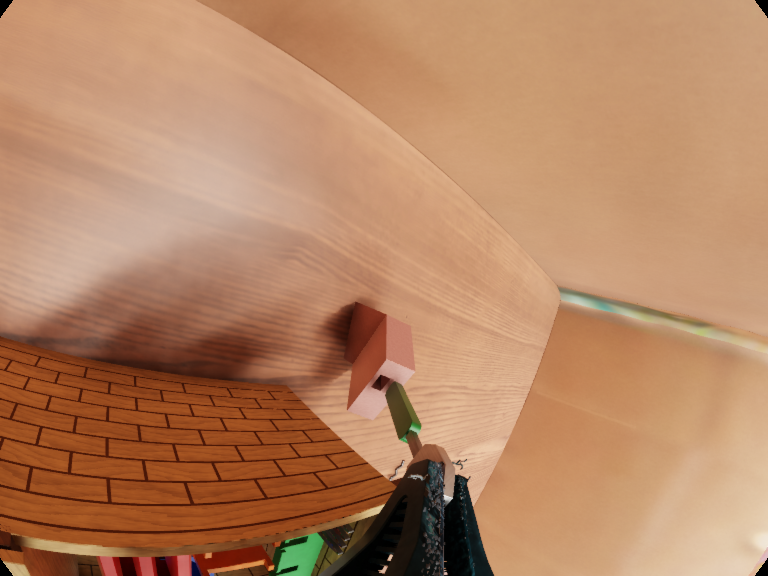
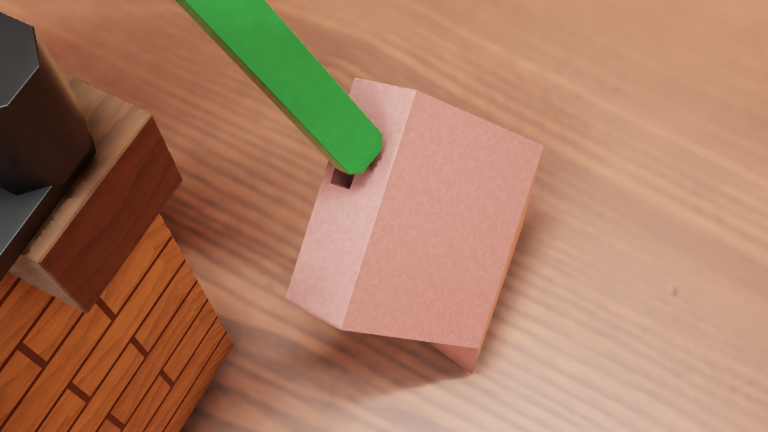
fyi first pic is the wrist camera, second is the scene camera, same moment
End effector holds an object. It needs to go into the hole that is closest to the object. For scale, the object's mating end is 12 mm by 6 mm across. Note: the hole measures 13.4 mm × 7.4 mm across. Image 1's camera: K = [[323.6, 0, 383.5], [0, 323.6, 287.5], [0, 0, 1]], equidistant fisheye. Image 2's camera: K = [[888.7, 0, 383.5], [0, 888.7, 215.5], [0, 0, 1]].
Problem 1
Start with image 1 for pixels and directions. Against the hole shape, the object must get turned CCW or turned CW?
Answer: CCW
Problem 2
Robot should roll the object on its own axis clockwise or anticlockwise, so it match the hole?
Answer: anticlockwise
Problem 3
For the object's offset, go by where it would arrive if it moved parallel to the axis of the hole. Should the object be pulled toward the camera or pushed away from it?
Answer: pulled
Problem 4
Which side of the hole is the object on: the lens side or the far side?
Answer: the far side
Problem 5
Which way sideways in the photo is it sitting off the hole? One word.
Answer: right
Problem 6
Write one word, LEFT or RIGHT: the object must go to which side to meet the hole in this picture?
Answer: LEFT
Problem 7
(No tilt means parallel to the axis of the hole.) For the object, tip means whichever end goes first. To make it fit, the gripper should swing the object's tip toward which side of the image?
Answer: Right
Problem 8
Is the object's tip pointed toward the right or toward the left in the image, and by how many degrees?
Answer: Toward the left, 7°
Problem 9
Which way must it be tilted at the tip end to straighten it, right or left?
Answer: right
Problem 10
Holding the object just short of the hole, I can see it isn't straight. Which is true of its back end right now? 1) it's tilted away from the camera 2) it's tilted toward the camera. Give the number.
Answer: 2
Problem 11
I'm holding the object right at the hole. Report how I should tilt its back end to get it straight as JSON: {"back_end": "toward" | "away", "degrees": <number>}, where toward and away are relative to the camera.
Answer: {"back_end": "away", "degrees": 24}
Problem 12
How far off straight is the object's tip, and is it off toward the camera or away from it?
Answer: 24°, away from the camera
